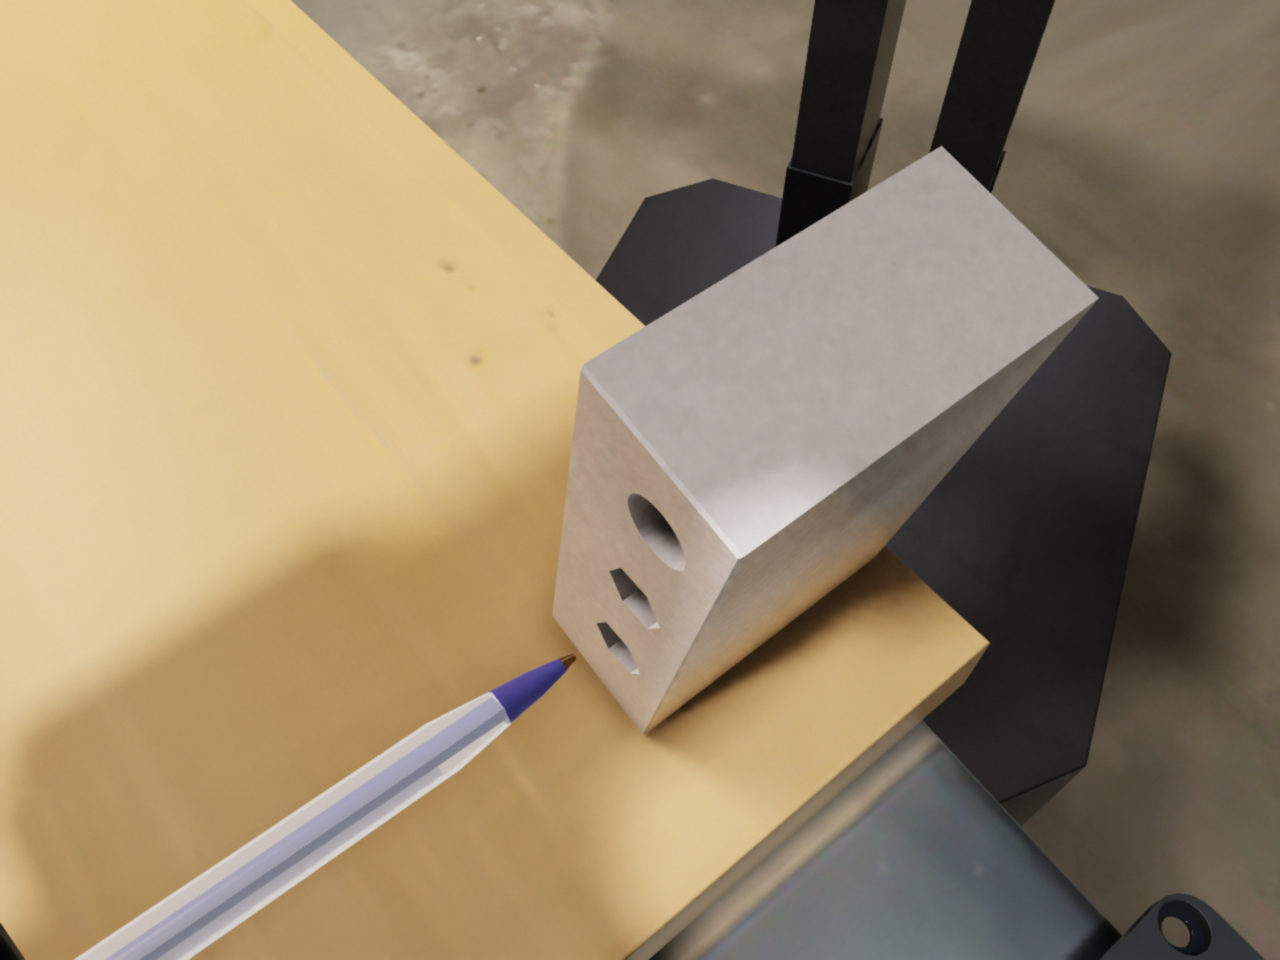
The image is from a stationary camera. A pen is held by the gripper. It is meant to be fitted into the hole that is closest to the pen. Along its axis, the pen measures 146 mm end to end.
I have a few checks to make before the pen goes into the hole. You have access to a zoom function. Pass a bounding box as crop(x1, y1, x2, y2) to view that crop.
crop(410, 450, 740, 780)
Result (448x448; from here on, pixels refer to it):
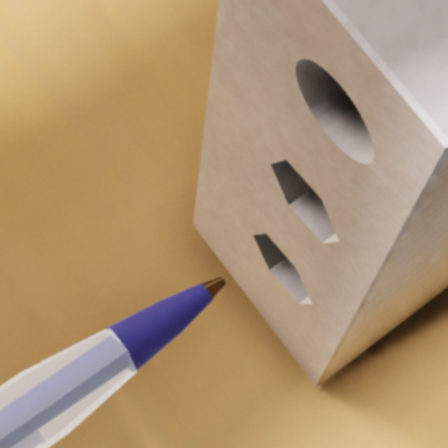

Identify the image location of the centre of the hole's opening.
(304, 202)

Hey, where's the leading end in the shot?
(224, 279)

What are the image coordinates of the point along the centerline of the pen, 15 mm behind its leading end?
(104, 361)

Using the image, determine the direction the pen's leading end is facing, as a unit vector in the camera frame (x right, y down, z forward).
[0.78, -0.48, 0.40]

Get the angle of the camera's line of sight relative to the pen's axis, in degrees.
74.1 deg

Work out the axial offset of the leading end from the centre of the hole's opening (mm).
10.6 mm

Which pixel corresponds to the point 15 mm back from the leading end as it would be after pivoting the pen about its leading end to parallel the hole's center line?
(104, 365)

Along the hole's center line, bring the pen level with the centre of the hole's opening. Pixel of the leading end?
(304, 222)

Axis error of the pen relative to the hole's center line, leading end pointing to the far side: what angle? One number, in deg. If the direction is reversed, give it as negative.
+4.4

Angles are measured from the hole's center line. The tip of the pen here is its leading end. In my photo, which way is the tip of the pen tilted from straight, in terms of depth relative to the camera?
Away from the camera

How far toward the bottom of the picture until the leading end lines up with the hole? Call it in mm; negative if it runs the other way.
-1.7

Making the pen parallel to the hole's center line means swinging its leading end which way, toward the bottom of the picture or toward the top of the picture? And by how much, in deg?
up, 1.4 deg

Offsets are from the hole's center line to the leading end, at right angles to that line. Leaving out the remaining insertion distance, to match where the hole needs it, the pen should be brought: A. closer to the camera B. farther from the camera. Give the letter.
A

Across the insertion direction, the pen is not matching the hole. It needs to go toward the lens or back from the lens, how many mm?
Toward the lens, 4.5 mm.

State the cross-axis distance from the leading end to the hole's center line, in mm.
4.8 mm
